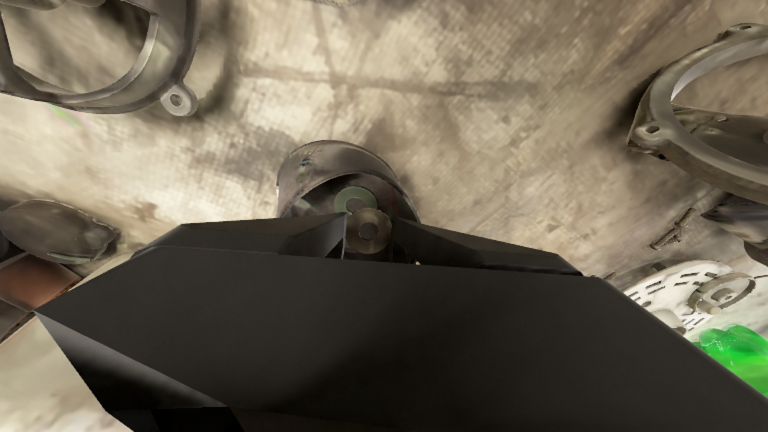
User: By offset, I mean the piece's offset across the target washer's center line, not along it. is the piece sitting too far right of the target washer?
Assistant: yes
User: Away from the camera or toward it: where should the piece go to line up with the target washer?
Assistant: Away from it
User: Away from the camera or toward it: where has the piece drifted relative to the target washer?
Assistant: Toward it
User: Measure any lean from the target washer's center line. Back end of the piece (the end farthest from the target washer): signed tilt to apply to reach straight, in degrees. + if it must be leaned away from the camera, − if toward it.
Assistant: 20°
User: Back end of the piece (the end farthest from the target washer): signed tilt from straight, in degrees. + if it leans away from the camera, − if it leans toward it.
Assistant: -20°
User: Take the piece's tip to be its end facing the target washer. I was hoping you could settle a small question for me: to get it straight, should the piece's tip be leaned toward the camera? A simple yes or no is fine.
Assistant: Yes
